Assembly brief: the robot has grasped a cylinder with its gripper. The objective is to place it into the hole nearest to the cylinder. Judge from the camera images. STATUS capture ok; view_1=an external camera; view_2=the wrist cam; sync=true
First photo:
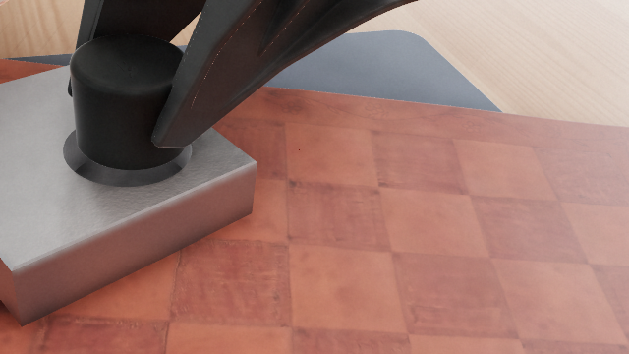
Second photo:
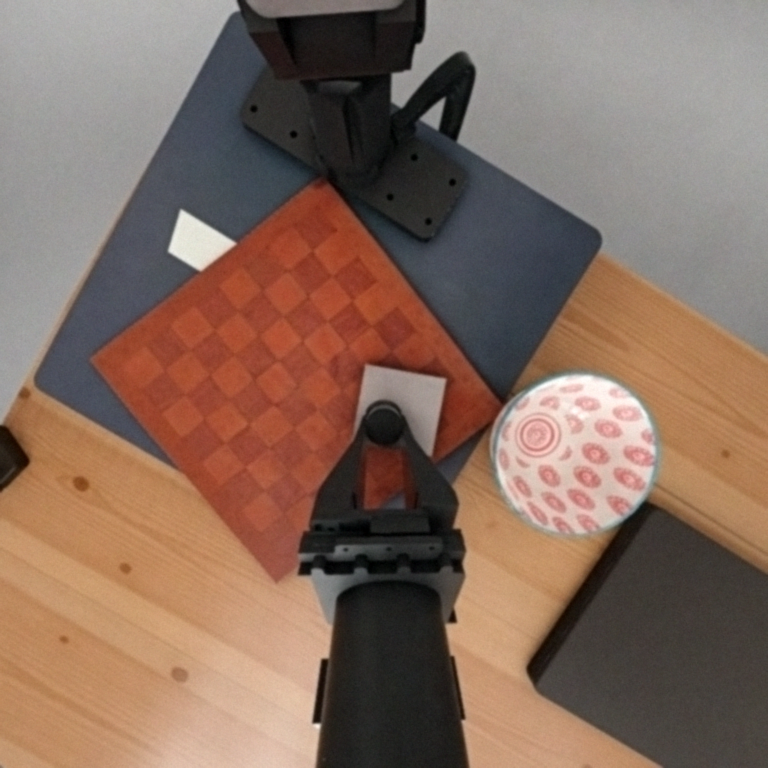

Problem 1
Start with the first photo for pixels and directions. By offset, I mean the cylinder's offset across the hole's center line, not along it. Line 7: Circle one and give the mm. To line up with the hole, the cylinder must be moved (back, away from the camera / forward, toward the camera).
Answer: Forward, toward the camera, 2 mm
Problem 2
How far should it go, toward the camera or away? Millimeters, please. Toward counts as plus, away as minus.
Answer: +2 mm
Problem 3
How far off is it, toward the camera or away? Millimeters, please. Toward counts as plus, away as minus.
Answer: -2 mm
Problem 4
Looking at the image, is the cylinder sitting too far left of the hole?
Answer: No
